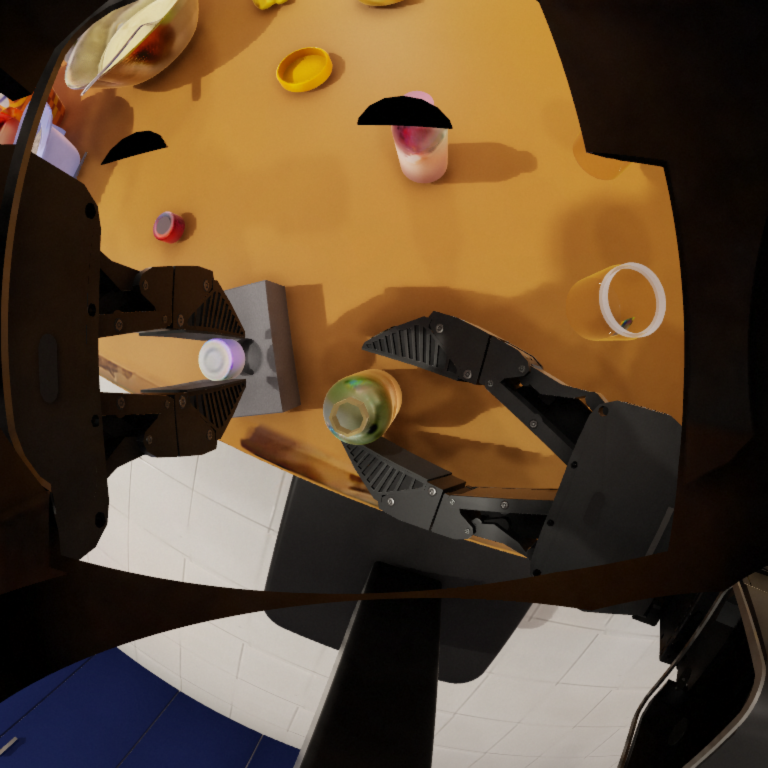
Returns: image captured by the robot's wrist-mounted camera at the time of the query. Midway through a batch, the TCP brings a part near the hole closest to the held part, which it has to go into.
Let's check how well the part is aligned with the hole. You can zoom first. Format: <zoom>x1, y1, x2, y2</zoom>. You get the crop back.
<zoom>210, 310, 310, 410</zoom>
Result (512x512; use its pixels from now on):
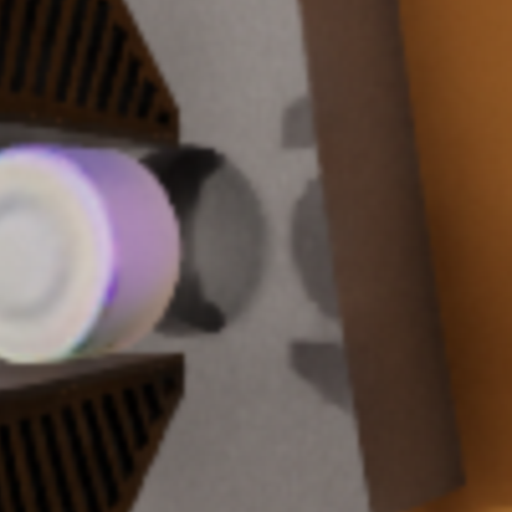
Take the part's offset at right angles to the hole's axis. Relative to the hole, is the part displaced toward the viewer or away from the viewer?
Toward the viewer
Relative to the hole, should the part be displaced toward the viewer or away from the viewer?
Away from the viewer
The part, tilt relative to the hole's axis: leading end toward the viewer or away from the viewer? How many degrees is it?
1° away
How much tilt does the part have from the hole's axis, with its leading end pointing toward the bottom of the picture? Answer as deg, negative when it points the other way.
1
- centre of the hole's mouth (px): [182, 241]
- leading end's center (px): [95, 250]
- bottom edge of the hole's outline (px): [189, 338]
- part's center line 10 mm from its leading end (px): [49, 253]
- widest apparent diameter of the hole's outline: 194 px
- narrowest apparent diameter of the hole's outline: 165 px
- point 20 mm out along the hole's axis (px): [98, 248]
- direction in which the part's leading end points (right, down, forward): [0.13, -0.09, 0.99]
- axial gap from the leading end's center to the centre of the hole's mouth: 25.1 mm
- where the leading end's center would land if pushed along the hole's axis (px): [202, 241]
